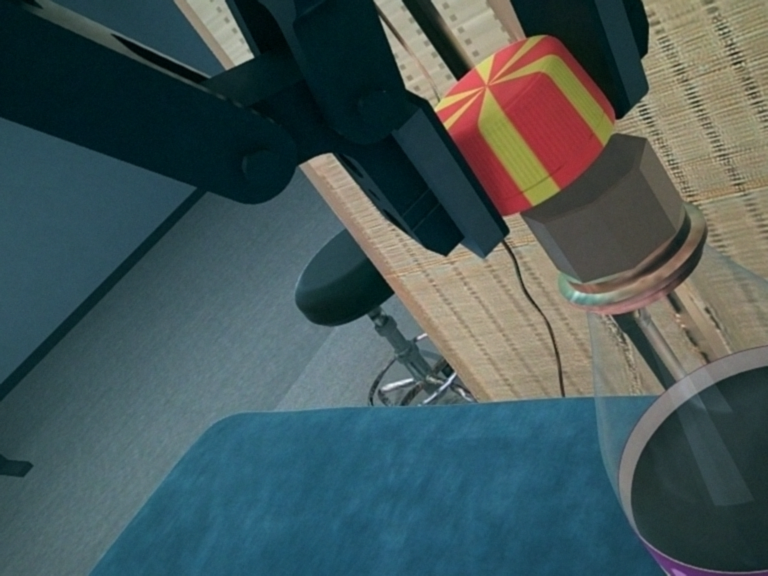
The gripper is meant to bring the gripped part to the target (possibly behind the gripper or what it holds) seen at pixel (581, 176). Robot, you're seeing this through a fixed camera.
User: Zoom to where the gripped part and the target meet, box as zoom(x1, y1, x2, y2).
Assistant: zoom(460, 20, 720, 280)
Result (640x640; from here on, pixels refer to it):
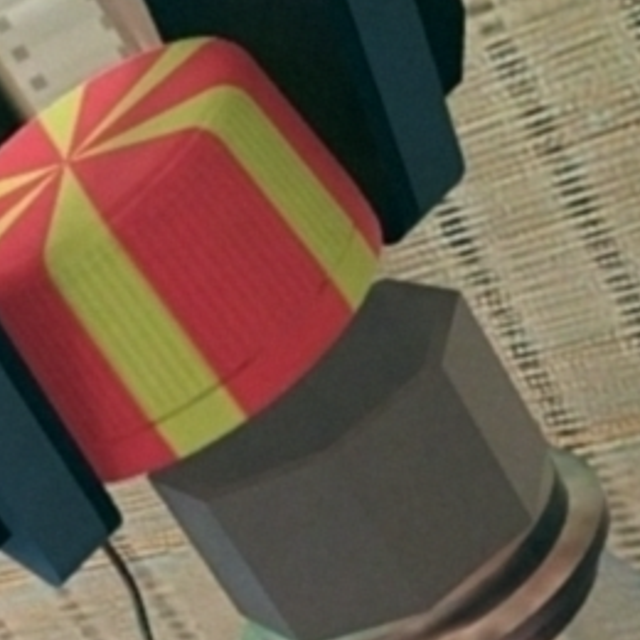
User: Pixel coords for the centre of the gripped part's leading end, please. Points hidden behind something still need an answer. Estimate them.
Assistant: [197, 340]
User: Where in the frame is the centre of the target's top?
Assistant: [299, 385]
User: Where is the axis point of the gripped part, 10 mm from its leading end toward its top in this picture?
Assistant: [126, 244]
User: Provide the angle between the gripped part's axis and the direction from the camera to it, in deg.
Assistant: 65
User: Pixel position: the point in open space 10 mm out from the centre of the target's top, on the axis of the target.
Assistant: [233, 280]
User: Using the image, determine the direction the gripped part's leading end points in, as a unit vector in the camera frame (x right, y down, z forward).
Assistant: [0.62, 0.66, 0.43]
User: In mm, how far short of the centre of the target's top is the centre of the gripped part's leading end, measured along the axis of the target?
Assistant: 5.1 mm
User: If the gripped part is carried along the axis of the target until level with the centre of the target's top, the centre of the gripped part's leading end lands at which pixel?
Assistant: [230, 391]
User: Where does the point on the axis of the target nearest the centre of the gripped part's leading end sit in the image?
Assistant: [266, 332]
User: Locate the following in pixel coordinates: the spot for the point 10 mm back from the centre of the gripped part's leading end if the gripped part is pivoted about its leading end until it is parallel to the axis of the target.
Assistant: [130, 237]
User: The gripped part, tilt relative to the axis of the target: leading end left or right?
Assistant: Right
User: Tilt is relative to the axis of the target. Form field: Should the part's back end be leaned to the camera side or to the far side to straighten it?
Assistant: The back end should be leaned 4° to the far side.
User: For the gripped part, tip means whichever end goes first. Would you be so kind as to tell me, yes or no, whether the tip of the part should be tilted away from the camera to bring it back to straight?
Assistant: No
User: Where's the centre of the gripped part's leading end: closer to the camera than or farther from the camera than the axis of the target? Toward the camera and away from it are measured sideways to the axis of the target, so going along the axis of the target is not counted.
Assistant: Farther
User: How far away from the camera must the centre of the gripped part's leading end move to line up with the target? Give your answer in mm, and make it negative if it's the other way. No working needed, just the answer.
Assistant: -6.2
